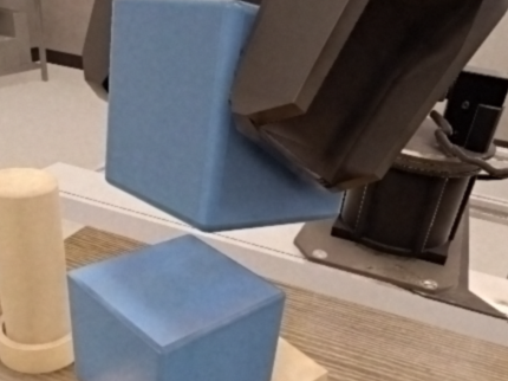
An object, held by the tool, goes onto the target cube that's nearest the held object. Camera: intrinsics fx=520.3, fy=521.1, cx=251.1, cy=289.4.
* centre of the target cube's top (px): [177, 281]
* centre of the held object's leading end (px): [222, 201]
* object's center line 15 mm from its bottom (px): [235, 112]
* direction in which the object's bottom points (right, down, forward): [-0.16, 0.91, 0.39]
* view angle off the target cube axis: 58 degrees
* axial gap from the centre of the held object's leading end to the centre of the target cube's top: 16.1 mm
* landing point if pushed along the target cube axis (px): [215, 280]

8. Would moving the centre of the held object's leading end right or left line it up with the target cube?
left

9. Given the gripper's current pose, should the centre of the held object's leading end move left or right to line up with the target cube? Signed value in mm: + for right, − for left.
-7.1

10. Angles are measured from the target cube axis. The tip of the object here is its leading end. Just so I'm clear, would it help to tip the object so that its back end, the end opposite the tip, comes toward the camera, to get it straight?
Yes

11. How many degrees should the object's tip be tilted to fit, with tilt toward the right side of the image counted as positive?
3°

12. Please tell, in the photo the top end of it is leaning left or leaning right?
right

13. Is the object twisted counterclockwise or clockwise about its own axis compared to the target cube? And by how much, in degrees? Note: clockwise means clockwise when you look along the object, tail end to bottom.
3 degrees clockwise

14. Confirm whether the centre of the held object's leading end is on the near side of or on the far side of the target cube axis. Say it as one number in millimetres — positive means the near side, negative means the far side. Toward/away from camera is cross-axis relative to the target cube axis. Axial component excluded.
-1.3

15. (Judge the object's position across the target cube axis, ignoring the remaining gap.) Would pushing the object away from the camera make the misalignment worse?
Yes
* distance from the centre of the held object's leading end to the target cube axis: 7.2 mm
